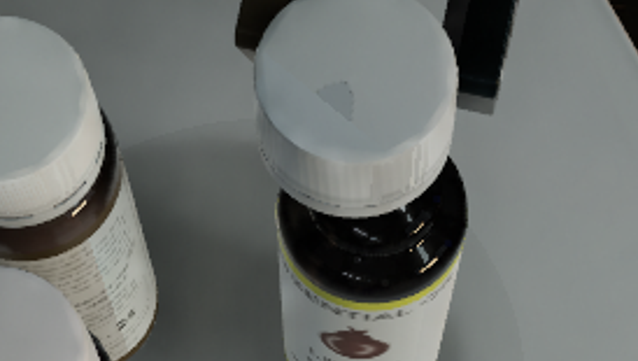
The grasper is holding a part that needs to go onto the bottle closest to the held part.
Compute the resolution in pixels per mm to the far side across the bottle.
7.9
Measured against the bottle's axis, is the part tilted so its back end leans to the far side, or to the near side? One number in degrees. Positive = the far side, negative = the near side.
2
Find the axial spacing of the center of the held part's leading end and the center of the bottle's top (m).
0.0146
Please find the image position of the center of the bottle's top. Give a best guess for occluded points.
[375, 178]
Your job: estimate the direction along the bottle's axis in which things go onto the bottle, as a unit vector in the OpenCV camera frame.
[-0.03, 0.28, 0.96]
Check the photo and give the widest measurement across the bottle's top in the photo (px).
136
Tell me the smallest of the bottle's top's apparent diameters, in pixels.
126
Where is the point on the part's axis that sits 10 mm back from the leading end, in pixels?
[355, 86]
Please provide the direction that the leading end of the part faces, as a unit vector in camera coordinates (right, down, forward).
[-0.02, 0.31, 0.95]
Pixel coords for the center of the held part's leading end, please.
[354, 127]
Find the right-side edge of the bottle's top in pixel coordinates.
[443, 183]
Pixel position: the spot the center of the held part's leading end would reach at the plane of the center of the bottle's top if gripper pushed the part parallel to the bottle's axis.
[351, 178]
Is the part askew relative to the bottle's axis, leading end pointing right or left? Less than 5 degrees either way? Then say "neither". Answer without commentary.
neither
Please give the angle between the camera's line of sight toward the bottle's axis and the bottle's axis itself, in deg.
22
